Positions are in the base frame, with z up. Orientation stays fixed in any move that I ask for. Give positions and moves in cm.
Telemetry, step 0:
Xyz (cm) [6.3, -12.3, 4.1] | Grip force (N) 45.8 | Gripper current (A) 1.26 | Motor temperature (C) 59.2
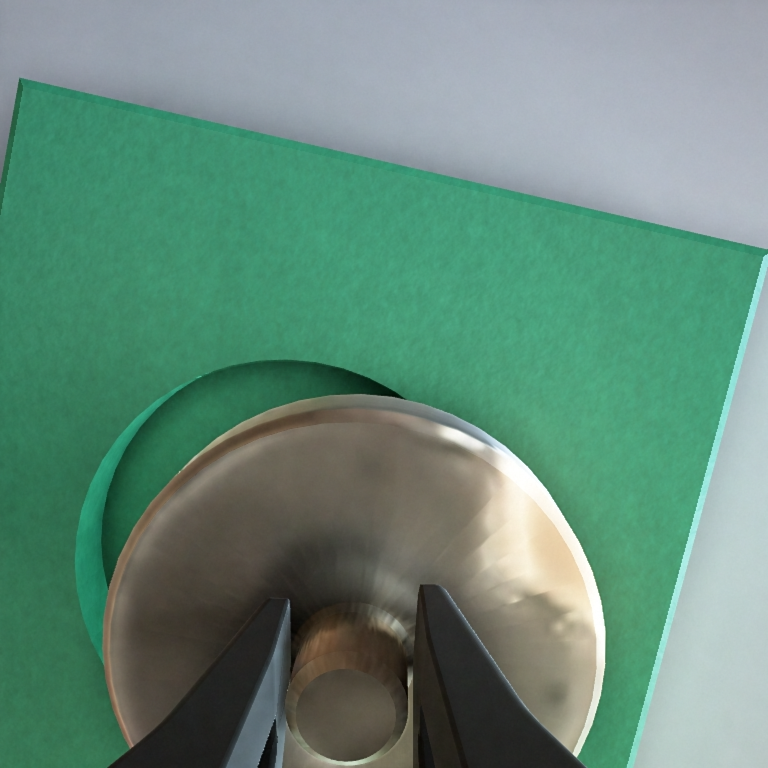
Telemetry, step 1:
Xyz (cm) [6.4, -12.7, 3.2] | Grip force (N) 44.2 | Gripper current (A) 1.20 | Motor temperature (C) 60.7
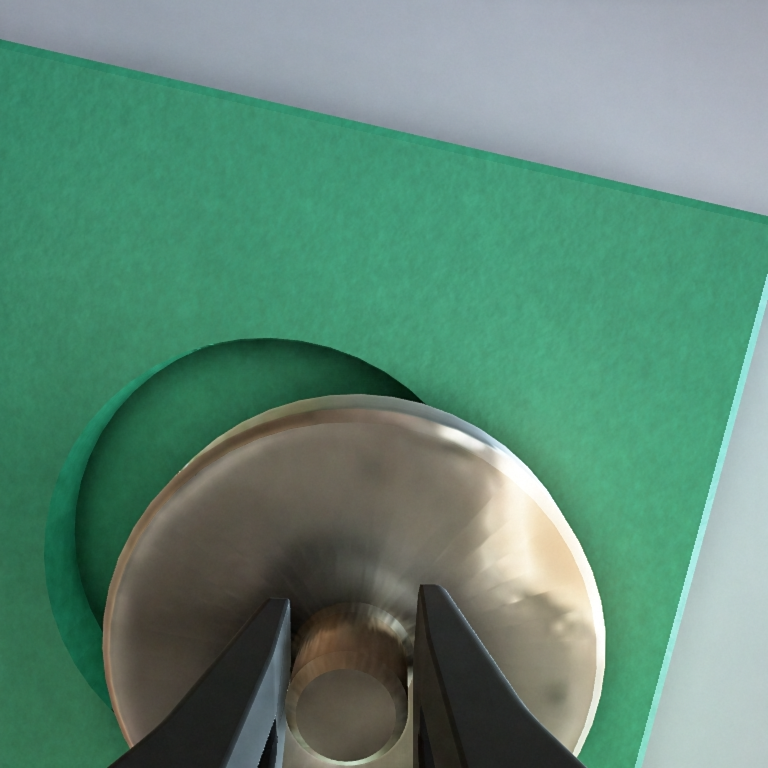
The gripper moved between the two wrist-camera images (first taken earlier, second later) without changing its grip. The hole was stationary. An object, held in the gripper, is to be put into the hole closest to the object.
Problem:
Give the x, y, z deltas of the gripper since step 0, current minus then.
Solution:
[0.1, -0.4, -0.9]

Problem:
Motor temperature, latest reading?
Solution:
60.7 C

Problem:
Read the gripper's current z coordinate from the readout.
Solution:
3.2 cm
